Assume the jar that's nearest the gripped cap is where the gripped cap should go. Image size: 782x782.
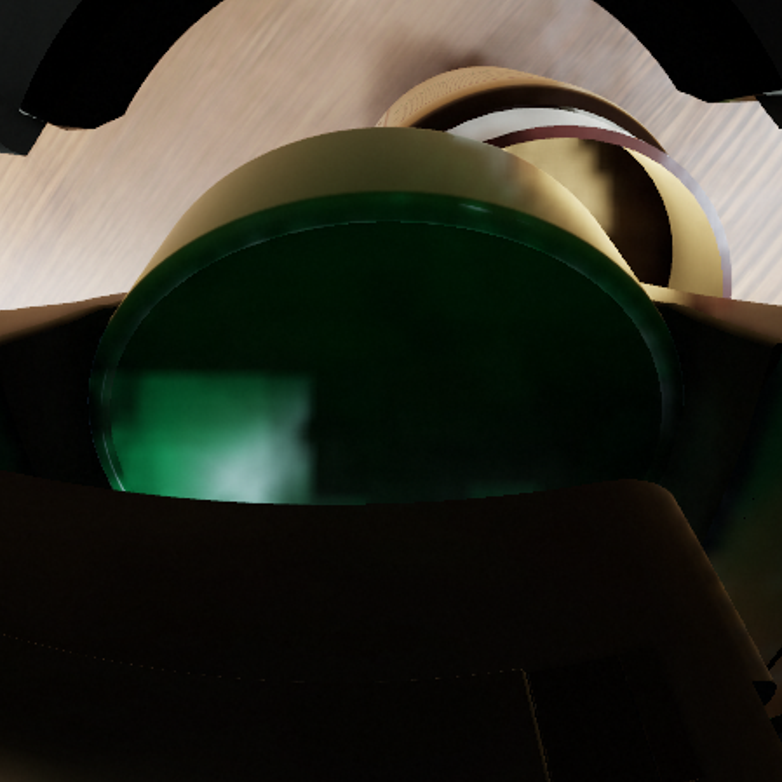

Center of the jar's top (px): [550, 329]
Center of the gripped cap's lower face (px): [386, 370]
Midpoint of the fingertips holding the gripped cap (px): [386, 320]
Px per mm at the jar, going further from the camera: 6.0
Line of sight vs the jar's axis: 31 degrees
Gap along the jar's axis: 5.8 mm
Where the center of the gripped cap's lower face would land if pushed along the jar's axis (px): [386, 349]
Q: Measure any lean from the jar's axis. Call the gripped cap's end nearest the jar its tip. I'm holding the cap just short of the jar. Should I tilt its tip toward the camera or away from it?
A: Away from the camera.
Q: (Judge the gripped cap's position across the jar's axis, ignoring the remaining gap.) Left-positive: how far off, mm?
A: 23.3 mm
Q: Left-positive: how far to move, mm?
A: -23.3 mm
